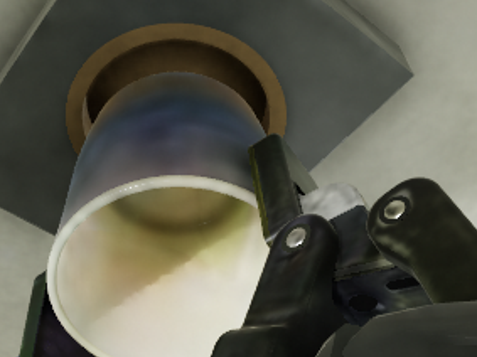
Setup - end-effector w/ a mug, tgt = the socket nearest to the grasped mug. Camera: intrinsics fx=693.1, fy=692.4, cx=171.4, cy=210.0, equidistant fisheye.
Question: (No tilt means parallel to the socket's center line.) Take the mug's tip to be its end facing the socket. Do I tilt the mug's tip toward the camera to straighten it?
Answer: Yes.
